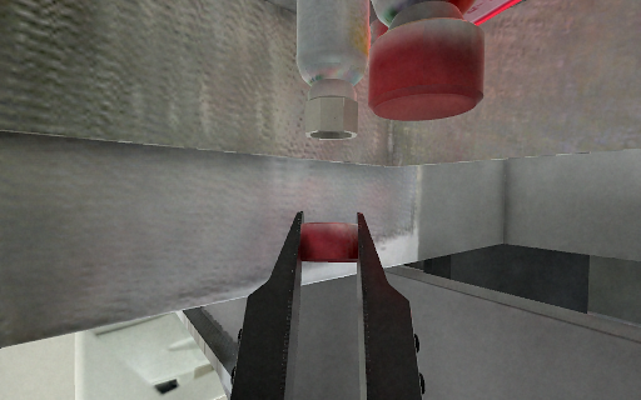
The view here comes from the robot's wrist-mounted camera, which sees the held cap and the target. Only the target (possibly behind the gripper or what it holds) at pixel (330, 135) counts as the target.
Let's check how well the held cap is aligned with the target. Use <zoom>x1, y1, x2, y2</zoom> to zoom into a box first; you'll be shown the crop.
<zoom>260, 90, 440, 270</zoom>
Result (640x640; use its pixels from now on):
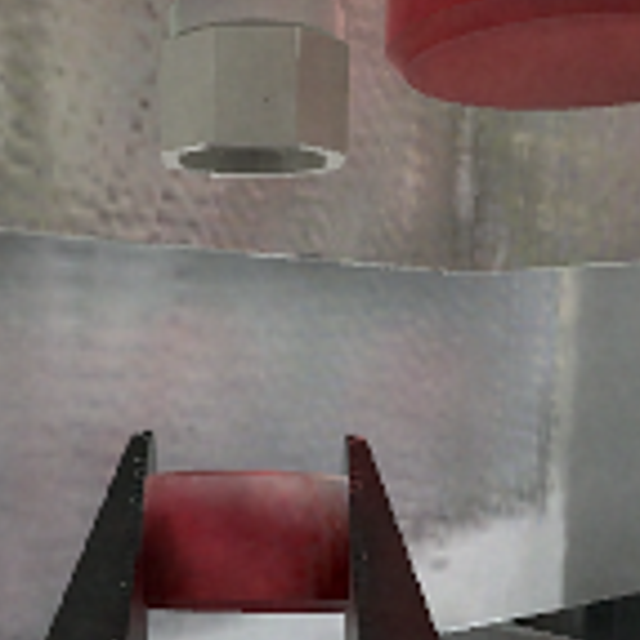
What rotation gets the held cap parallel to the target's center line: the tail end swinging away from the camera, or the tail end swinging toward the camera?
away
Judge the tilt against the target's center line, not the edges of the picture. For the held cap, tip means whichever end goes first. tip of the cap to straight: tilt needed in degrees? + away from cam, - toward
-12°
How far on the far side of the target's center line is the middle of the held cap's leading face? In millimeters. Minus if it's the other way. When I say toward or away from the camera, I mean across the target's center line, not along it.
9.9
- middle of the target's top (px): (252, 161)
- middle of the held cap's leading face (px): (247, 480)
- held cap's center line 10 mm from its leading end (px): (247, 579)
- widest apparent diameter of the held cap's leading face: 224 px
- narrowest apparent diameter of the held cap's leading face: 21 px
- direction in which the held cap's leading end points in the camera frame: [0.01, -0.98, 0.18]
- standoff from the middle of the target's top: 30.8 mm
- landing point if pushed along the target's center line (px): (252, 179)
